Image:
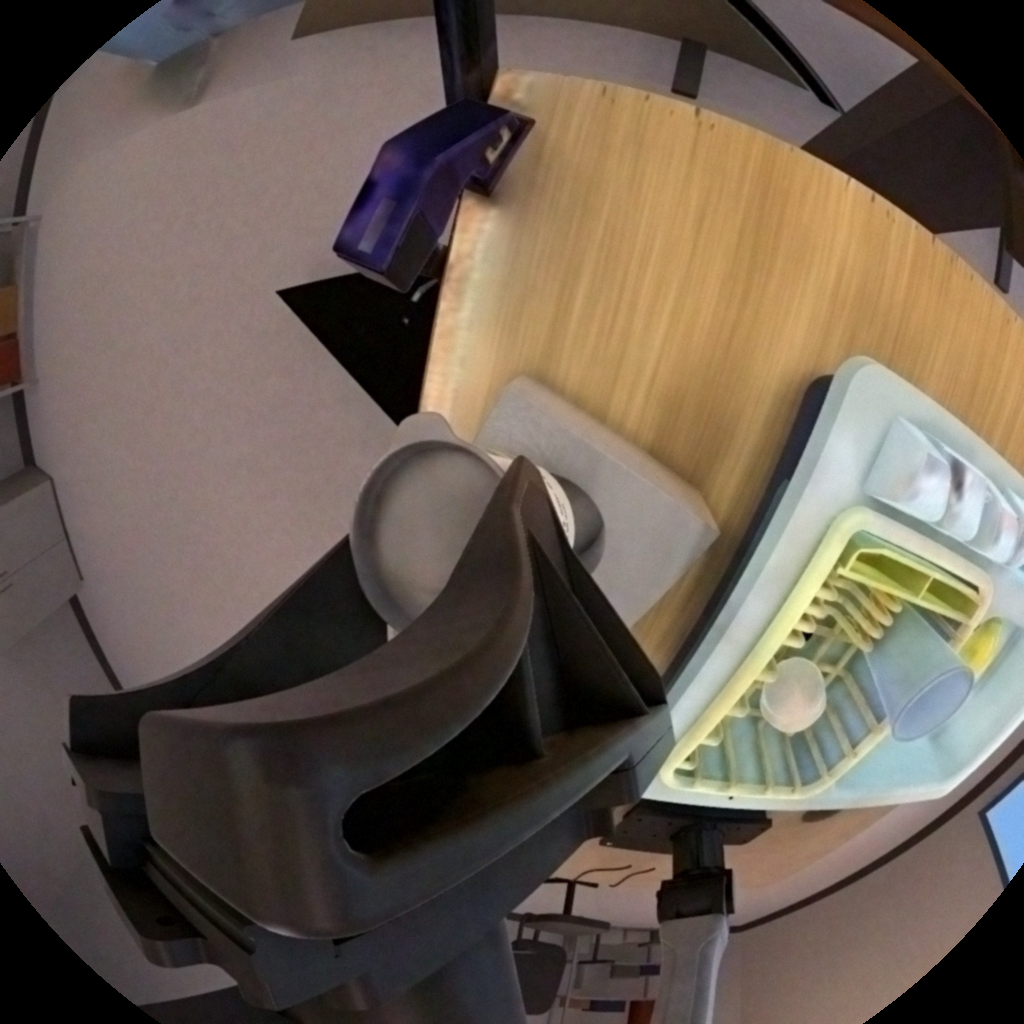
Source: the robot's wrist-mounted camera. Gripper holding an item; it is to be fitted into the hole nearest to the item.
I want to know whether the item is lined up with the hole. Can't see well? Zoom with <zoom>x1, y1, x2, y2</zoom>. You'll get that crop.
<zoom>280, 350, 660, 730</zoom>
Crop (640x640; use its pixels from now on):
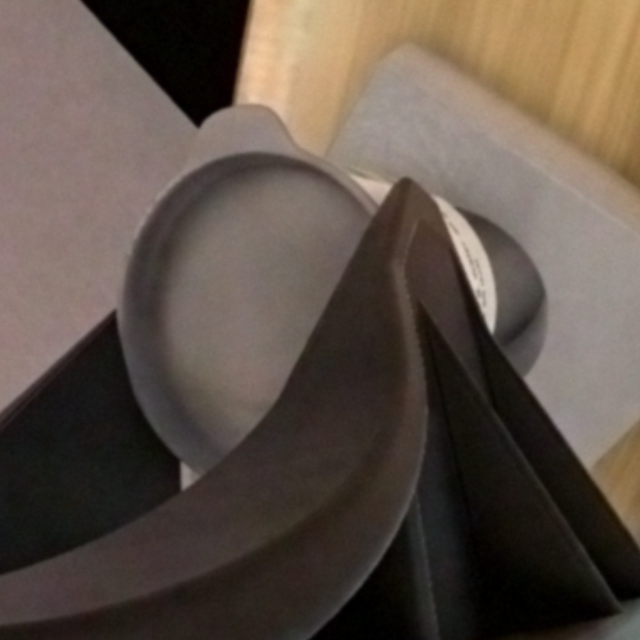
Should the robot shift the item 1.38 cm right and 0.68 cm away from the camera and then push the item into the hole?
Not yet. Tilt the item's back end 18 degrees right and 17 degrees away from the camera, pivoting on its leading end. Then make that move, and guide it straight in.
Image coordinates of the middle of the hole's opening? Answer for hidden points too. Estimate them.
(429, 315)
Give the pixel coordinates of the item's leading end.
(376, 302)
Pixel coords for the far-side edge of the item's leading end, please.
(327, 404)
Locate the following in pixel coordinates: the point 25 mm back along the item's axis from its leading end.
(328, 310)
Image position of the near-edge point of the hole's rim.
(470, 211)
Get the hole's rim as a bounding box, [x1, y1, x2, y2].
[314, 203, 547, 411]
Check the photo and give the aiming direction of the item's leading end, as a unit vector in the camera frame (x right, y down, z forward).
[0.38, -0.04, 0.92]
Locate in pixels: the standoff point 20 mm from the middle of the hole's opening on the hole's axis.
(417, 354)
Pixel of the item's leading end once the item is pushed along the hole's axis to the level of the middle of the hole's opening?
(388, 275)
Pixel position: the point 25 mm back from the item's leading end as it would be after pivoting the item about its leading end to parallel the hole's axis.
(351, 355)
